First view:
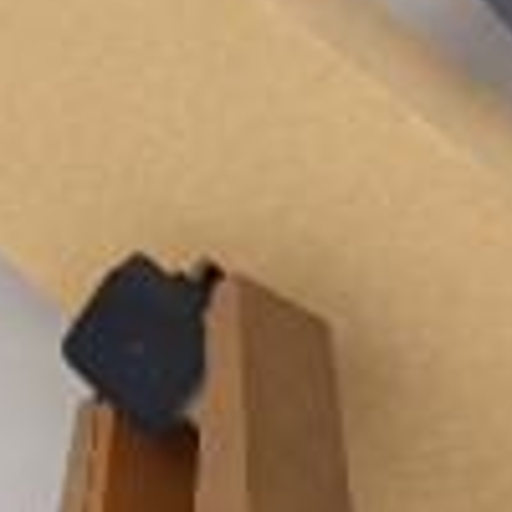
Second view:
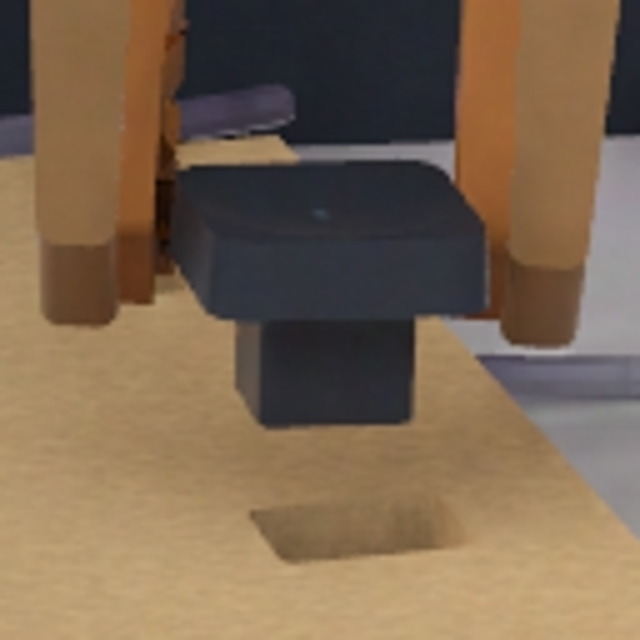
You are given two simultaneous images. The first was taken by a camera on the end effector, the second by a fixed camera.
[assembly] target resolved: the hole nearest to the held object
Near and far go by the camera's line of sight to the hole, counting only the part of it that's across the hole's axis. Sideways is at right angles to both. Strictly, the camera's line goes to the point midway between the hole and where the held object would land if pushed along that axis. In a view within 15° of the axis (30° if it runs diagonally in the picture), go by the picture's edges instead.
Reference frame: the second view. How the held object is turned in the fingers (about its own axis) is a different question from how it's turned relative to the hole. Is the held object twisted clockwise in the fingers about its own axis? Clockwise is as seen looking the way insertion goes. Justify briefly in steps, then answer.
Across its leading end, its midline runs from (245, 405) to (400, 399)
Square in the fingers, that would run from (244, 400) to (401, 404)
So it's rolled about 12° counterclockwise
Final answer: No
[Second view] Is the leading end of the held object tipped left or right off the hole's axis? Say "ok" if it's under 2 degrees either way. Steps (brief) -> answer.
Leading end at (323, 402)
10 mm back along its center line: (328, 227)
If it were straight, that would be at (316, 225)
The difference has a component of 11.8 px right
At about 18.42 px/mm, that's 11.8 / 18.42 = 0.6 mm
Its tail end leans asin(0.6 / 10) = 3° that way, so its leading end points left
Final answer: Left
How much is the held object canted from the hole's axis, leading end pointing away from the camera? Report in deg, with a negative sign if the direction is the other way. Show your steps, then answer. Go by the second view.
If it were straight, the held object would be seen about 74° from end-on
It's seen about 72° from end-on
Its tail end leans 74 - 72 = 2° toward the camera, so its leading end points away from the camera
Final answer: 2
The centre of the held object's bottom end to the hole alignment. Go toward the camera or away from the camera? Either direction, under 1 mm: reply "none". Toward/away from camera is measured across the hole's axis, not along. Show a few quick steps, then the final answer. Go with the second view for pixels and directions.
The second view: leading end at (323, 402), hole at (360, 528)
The first view: leading end at (186, 316), hole at (214, 314)
Let g be the gap along the axis, d the offset away from the second view's camera, and s the offset to the right in the second view
s ≈ -1.8 mm
In the second view it looks 7.0 mm out along the axis: 0.96 g + 0.29 d = 7.0
In the first view it looks -1.8 mm across the axis (down is positive): 1.0 d + 0.05 s = -1.8
Solving: g = 7.8 mm, d = -1.7 mm
Final answer: Away
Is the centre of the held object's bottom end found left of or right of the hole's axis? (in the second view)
Left
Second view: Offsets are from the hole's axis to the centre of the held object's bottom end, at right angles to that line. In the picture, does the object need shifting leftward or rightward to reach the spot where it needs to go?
It needs shifting rightward.
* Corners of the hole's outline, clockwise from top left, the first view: (202, 253), (270, 310), (225, 374), (159, 317)
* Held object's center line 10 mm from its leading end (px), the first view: (141, 348)
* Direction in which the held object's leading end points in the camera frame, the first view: [0.43, -0.15, 0.89]
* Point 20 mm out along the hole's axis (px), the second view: (348, 177)
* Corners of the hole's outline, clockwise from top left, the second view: (244, 510), (434, 492), (478, 545), (283, 565)
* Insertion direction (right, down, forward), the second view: [0.01, 0.97, 0.24]
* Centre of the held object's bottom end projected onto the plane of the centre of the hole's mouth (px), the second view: (328, 538)
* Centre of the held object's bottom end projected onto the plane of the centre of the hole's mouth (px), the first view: (214, 295)
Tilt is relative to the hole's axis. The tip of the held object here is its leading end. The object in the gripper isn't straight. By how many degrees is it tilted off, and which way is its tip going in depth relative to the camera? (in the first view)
4°, tip toward the camera
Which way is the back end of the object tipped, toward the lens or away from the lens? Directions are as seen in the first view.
Away from the lens
